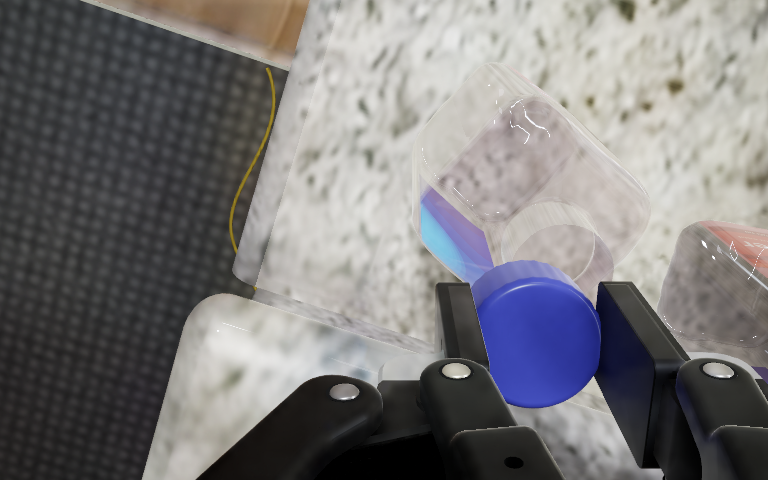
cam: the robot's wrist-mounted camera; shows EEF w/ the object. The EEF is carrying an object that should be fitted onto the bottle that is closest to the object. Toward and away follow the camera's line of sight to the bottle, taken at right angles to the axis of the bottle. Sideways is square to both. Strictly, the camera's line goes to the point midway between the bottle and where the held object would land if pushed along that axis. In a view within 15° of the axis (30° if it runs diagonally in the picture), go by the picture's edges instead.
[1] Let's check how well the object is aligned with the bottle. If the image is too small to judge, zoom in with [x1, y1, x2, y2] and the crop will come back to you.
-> [380, 150, 700, 470]
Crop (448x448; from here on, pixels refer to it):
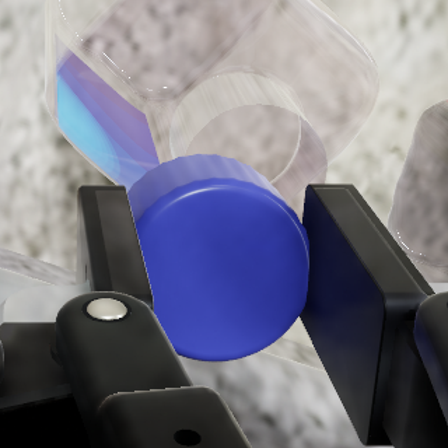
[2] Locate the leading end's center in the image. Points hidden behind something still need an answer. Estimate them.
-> [200, 242]
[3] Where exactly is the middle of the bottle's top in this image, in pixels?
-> [253, 173]
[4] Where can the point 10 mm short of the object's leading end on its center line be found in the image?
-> [211, 261]
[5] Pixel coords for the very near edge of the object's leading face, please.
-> [164, 161]
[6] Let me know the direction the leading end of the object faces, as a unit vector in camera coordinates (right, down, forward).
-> [0.01, -0.19, 0.98]
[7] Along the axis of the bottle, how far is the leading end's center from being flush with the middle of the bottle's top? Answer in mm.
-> 11.9 mm
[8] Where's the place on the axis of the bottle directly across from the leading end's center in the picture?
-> [266, 198]
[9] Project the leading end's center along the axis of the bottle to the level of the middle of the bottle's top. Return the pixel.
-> [191, 215]
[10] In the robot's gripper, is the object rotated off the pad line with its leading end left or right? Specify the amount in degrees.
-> 0°
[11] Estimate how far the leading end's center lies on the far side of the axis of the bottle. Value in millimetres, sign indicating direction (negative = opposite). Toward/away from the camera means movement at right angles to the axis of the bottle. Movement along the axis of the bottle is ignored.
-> 3.1
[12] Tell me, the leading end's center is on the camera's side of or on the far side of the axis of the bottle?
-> far side
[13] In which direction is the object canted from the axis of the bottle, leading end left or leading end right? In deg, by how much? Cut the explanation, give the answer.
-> 4° left
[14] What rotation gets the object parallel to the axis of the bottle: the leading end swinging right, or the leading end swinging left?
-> right
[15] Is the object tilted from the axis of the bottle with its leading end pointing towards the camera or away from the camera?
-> away
